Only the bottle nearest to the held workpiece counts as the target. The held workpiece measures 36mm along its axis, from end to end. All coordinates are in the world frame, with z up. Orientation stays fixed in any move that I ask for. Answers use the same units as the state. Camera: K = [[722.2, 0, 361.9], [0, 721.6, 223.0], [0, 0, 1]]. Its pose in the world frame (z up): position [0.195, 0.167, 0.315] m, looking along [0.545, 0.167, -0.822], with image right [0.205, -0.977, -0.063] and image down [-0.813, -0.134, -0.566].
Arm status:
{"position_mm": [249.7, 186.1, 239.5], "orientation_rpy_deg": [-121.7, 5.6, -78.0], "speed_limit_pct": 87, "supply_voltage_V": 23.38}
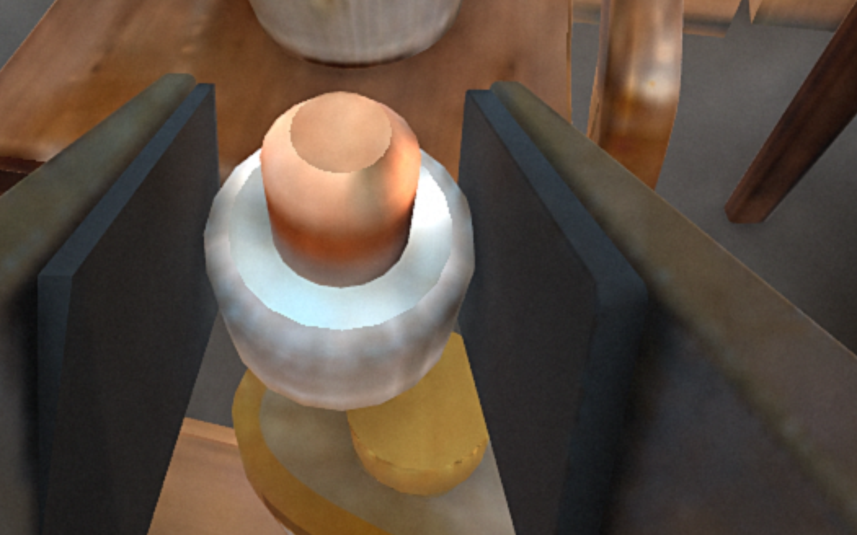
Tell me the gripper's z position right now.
239.5
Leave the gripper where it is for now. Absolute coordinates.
[249.7, 186.1, 239.5]
